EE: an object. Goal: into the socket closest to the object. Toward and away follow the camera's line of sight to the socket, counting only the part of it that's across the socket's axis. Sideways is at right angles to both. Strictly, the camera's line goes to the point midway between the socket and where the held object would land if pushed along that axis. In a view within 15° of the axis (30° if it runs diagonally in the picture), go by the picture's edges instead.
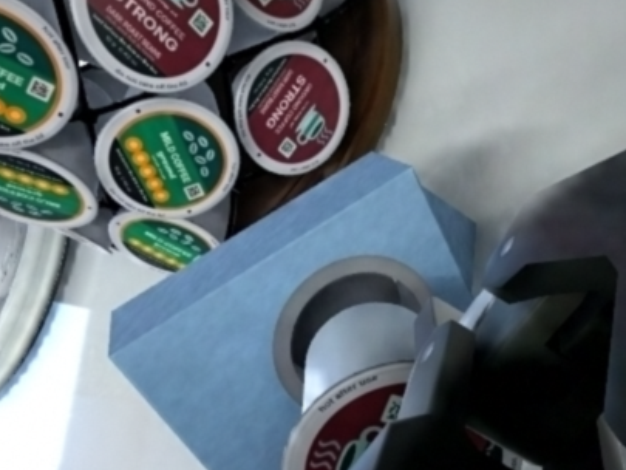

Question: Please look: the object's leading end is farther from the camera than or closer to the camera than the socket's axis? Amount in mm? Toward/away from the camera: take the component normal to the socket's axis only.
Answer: farther, 3.1 mm

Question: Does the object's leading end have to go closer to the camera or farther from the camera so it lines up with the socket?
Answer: closer

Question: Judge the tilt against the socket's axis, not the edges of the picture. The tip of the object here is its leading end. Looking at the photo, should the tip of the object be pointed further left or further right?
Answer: It should be pointed further left.

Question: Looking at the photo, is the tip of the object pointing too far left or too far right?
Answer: It's pointing too far right.
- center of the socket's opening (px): [360, 340]
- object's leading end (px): [372, 361]
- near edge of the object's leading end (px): [334, 312]
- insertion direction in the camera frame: [-0.36, -0.32, 0.88]
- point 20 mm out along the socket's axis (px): [387, 372]
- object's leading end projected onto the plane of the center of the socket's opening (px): [363, 350]
